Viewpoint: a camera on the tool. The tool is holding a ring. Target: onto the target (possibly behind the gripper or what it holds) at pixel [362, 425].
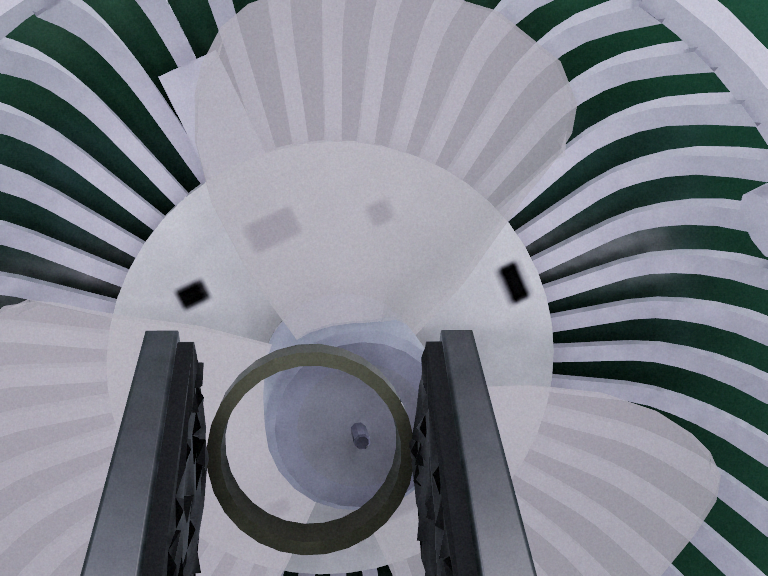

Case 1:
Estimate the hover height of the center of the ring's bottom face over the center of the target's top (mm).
11 mm
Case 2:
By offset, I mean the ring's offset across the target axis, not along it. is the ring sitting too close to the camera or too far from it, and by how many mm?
too close to the camera, 4 mm
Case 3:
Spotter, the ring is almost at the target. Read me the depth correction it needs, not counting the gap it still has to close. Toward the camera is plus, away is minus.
-4 mm
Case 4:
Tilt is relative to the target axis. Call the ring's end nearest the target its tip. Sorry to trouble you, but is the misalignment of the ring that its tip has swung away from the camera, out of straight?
Yes
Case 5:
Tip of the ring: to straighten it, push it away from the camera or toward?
Toward
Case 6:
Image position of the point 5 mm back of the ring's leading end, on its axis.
[311, 450]
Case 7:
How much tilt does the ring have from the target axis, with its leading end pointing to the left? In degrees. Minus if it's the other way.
-2
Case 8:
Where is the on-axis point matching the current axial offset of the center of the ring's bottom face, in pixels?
[371, 451]
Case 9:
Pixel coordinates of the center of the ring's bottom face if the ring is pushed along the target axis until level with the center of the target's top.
[306, 415]
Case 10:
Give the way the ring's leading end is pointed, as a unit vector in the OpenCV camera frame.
[-0.08, -0.09, 0.99]
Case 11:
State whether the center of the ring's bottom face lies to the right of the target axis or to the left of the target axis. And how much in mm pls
left, 8 mm
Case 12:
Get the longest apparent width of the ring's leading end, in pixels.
197 px
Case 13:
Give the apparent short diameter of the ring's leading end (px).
190 px
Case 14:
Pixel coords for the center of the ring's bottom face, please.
[311, 440]
